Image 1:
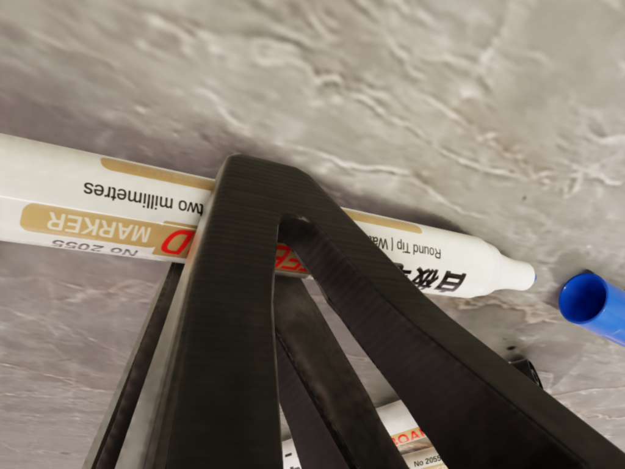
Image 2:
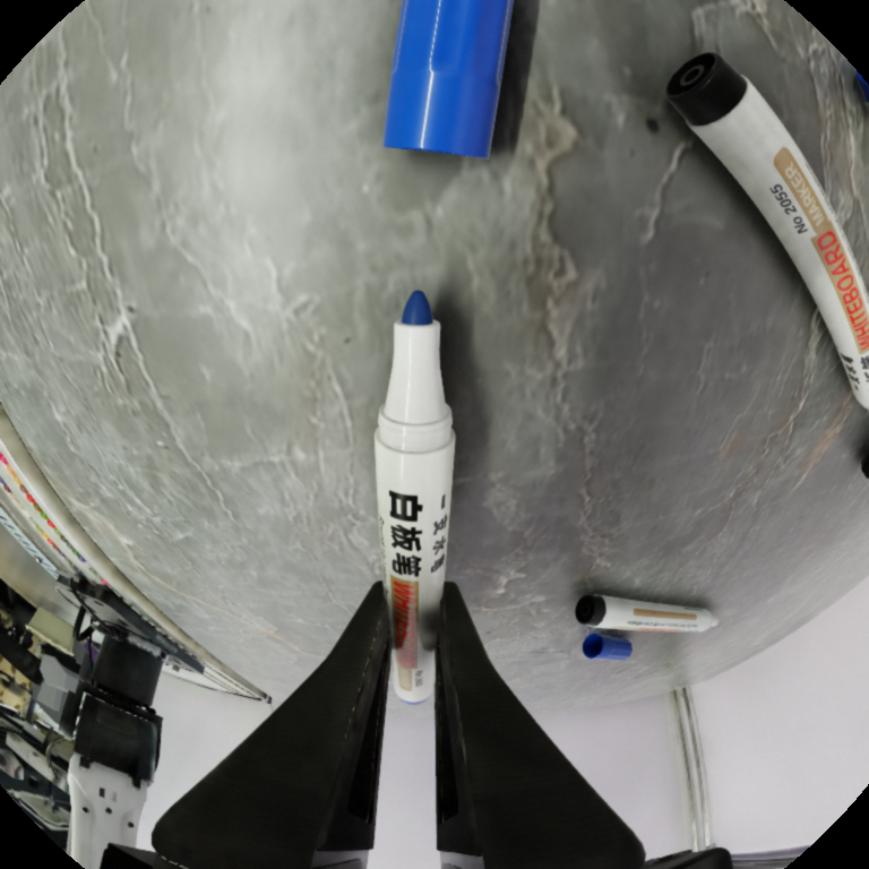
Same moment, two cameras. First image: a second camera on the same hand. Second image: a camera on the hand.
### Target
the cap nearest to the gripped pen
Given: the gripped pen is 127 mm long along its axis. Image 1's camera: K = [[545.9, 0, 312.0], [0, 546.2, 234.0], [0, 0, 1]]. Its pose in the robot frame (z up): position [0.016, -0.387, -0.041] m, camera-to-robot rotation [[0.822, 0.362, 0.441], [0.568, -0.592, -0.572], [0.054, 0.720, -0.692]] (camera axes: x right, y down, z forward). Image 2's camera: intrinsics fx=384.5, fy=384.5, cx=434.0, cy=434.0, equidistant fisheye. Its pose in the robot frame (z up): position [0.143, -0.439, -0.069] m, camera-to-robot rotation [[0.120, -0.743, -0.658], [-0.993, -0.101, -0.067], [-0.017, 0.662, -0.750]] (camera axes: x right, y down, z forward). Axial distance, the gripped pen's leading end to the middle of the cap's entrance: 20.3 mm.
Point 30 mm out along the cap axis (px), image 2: (413,341)
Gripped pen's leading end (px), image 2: (418,290)
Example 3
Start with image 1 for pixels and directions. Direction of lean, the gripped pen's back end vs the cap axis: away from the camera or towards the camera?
Towards
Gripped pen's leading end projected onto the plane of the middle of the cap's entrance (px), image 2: (435,151)
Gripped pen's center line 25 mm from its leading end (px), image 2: (414,439)
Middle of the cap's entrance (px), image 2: (435,151)
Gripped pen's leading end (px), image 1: (535,278)
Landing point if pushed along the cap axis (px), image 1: (585,304)
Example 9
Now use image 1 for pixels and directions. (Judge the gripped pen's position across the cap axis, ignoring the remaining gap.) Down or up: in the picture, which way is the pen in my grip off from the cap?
down
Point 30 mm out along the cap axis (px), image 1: (505,258)
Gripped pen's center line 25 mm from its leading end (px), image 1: (464,266)
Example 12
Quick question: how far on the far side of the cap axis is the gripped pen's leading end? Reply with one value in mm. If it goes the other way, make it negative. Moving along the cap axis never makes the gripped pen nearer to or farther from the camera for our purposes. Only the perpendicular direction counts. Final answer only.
-1.8
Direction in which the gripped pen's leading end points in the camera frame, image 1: [0.83, 0.15, 0.53]
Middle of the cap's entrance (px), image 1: (582,297)
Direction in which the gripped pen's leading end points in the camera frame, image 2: [0.04, -0.87, -0.48]
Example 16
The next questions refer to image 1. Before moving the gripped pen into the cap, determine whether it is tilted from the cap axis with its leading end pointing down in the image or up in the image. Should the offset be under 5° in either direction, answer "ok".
Up
